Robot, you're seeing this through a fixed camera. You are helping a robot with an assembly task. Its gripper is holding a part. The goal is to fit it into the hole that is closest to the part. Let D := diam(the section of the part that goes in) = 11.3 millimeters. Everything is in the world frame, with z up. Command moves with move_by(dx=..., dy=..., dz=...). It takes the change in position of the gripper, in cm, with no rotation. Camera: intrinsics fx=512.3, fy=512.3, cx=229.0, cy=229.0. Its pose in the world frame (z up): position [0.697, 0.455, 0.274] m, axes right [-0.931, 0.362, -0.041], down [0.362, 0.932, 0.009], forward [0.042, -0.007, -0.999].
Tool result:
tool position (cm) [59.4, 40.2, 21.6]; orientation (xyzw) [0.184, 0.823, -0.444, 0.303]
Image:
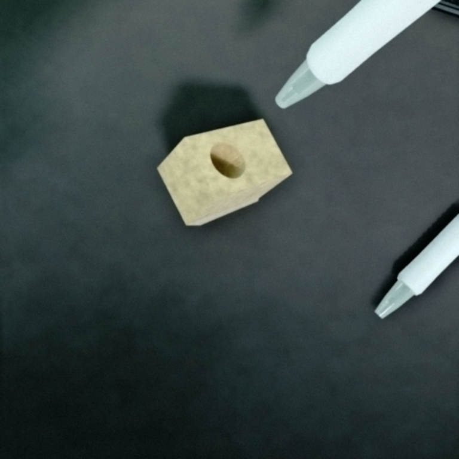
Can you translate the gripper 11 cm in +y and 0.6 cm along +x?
move_by(dx=0.6, dy=11.0, dz=0.0)
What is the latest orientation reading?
[0.184, 0.823, -0.444, 0.303]
